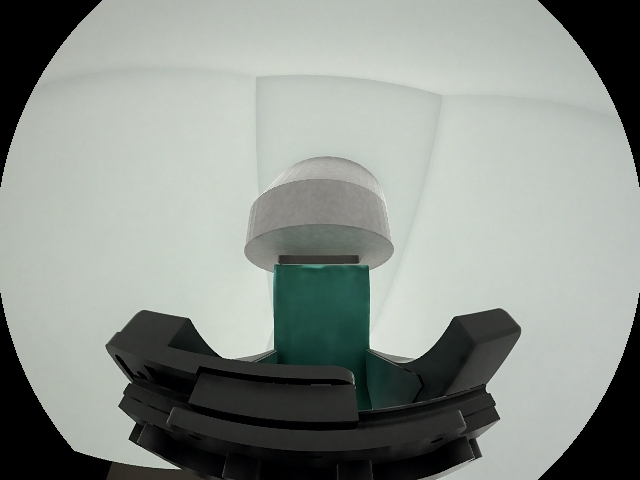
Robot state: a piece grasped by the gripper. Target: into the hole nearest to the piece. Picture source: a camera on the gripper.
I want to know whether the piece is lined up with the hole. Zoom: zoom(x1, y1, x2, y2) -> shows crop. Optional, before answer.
zoom(220, 210, 400, 390)
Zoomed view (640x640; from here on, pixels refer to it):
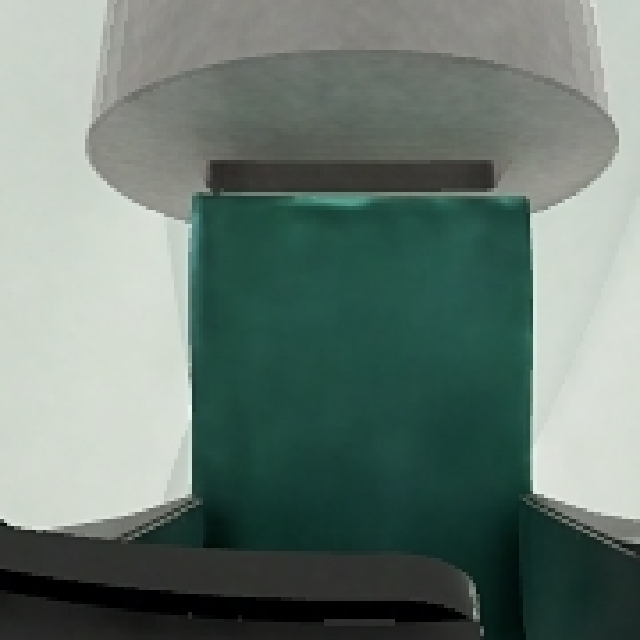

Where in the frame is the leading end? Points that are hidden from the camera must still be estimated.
[360, 208]

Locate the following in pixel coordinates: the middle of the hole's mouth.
[352, 177]

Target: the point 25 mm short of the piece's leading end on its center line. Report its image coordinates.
[360, 325]

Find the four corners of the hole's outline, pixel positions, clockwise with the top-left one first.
[193, 160], [512, 160], [493, 190], [207, 191]

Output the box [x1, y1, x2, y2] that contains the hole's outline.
[193, 160, 512, 191]

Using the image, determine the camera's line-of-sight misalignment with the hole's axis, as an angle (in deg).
71

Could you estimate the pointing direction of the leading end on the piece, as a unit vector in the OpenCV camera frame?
[0.00, -0.92, 0.40]

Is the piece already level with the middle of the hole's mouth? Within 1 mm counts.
no

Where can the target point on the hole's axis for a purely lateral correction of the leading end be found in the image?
[353, 222]

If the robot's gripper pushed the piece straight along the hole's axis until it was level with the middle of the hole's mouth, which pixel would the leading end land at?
[359, 161]

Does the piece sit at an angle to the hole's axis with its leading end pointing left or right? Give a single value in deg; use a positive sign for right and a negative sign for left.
1

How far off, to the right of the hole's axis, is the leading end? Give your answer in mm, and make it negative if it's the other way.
2

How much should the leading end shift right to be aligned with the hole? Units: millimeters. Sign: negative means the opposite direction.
-2

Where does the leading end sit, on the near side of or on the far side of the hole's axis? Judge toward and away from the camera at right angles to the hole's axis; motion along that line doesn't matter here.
near side

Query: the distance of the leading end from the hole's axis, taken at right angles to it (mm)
11
